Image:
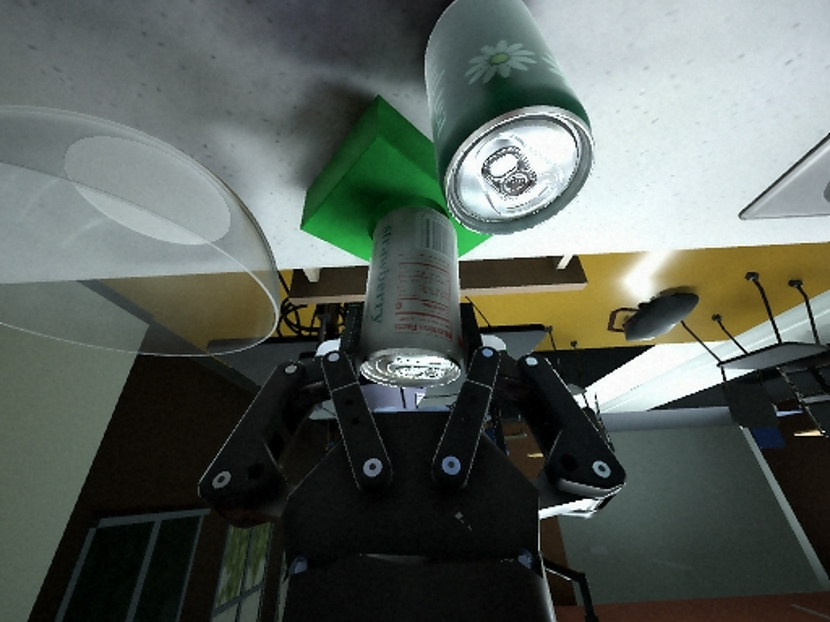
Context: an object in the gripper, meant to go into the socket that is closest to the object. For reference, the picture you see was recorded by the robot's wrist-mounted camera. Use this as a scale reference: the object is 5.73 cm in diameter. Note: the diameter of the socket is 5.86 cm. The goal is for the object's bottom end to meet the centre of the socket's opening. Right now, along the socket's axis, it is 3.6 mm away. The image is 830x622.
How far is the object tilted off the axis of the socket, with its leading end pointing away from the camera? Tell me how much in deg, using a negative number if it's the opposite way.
+1.5
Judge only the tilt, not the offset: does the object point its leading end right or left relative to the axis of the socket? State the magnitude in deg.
right, 4.2 deg
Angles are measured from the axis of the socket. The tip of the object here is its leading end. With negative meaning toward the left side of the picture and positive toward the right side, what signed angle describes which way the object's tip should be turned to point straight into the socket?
-4.2°
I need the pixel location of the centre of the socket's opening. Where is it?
[408, 228]
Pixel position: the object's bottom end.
[415, 230]
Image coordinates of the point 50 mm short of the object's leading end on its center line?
[413, 289]
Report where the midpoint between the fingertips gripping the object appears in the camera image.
[411, 311]
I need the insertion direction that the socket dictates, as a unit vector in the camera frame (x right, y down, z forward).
[-0.05, -0.87, 0.49]
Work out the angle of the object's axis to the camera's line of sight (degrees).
45.0 deg
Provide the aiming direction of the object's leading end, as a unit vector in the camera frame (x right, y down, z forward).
[0.03, -0.86, 0.51]
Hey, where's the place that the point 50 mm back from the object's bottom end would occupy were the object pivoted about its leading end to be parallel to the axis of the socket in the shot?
[419, 290]
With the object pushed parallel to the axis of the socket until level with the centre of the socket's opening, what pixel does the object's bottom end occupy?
[415, 227]
